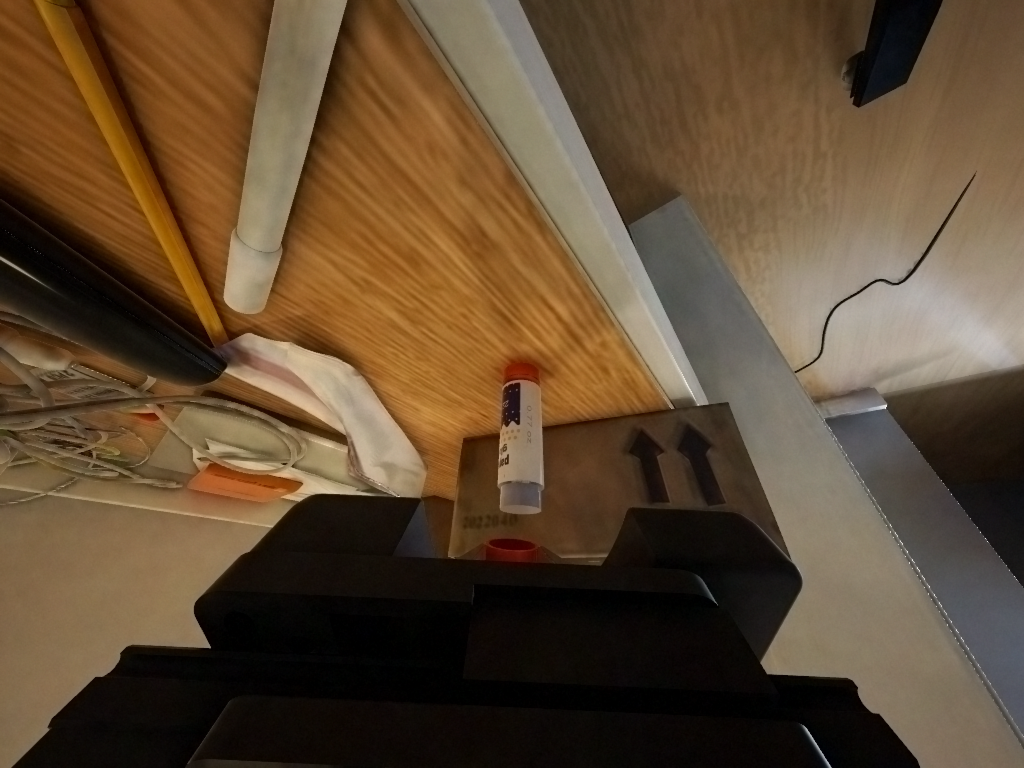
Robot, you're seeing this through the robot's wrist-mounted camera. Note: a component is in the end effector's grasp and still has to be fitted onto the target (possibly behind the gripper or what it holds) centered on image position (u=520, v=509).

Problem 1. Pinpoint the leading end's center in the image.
(512, 544)
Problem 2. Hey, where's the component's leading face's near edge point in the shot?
(511, 551)
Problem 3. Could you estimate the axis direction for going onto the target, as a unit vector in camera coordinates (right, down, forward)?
[0.04, -0.82, 0.56]
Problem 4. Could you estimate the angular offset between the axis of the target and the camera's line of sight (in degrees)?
78
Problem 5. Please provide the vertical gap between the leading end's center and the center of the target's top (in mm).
16.0
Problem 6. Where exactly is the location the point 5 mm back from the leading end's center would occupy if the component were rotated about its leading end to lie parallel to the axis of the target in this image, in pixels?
(511, 555)
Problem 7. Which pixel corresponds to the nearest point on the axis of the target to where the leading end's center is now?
(519, 544)
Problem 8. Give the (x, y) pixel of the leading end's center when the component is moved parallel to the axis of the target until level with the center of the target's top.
(513, 509)
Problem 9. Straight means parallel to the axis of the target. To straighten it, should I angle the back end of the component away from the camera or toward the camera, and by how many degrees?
Toward the camera, 18 degrees
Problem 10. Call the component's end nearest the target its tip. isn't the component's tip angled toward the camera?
yes
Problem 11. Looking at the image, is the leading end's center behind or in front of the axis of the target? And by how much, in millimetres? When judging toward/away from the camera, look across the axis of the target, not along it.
Hard to tell from this view: probably between 4.0 mm in front and 6.0 mm behind. I'd look again from closer, or from another side.
